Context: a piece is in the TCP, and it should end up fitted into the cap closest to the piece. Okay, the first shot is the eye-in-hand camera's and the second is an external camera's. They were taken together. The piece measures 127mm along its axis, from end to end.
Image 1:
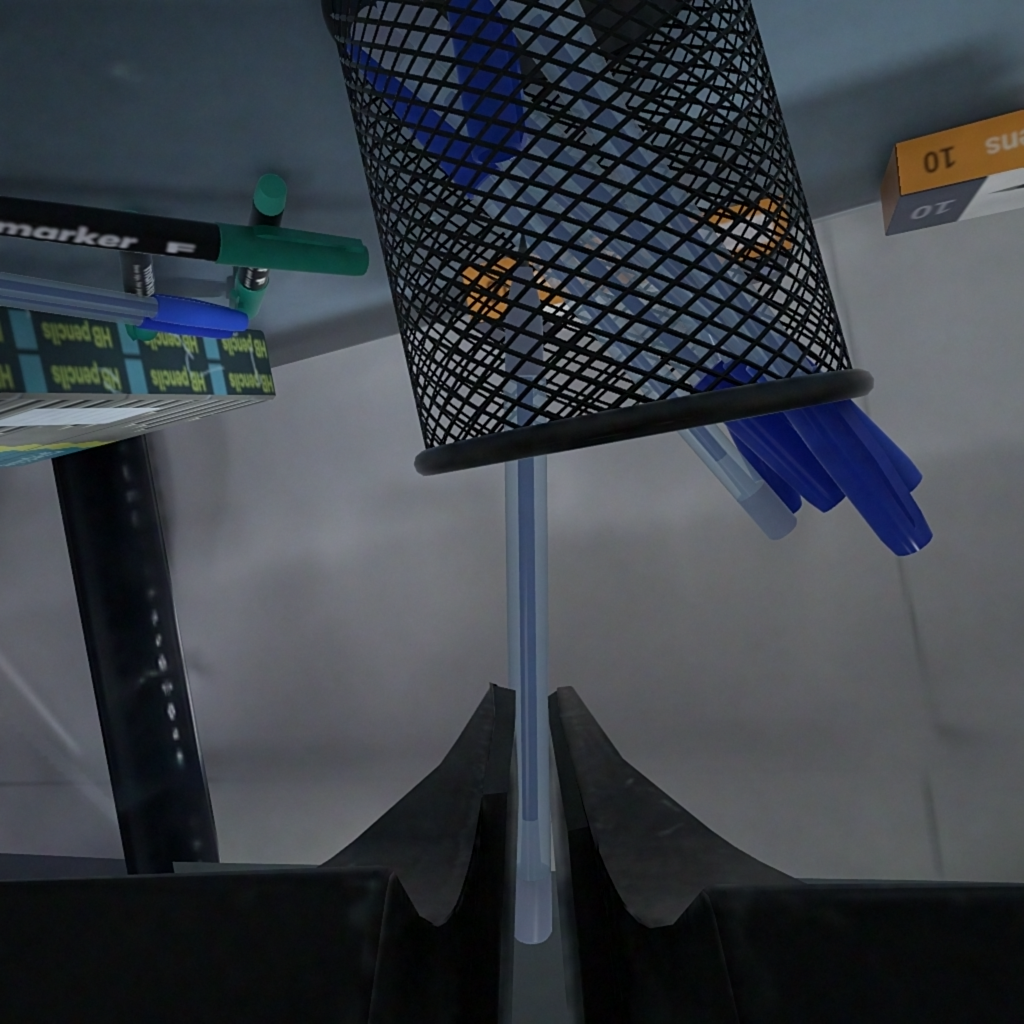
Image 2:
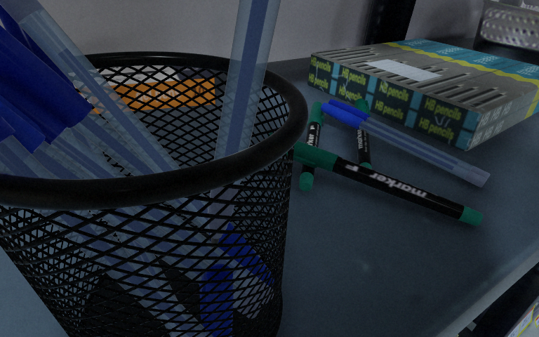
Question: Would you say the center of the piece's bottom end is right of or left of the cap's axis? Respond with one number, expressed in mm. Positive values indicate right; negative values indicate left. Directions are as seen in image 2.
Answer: -1.3
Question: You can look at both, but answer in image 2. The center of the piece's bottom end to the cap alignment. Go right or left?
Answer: Right
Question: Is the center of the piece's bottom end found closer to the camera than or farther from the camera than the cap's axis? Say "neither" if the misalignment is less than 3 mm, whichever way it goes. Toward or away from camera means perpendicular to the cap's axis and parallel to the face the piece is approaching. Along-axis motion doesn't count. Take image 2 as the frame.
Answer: Closer
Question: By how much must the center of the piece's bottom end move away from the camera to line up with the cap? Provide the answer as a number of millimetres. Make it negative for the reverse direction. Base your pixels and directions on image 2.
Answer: 5.0
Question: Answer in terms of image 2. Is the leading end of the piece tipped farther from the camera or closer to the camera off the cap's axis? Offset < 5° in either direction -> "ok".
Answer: ok
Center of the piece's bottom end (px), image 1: x=522, y=234
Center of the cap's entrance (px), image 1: x=498, y=154
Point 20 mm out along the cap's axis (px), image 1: x=518, y=265
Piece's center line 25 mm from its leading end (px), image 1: x=524, y=377
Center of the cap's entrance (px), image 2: x=218, y=274
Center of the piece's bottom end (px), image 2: x=212, y=250
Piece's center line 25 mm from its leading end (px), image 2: x=226, y=177
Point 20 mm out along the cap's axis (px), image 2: x=216, y=227
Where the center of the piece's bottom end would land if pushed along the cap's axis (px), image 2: x=214, y=287
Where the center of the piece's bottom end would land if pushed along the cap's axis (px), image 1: x=506, y=142
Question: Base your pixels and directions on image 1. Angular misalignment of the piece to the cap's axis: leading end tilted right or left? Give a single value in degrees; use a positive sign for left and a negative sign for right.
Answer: -10
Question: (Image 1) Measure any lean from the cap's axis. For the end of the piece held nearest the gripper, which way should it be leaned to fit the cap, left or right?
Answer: right
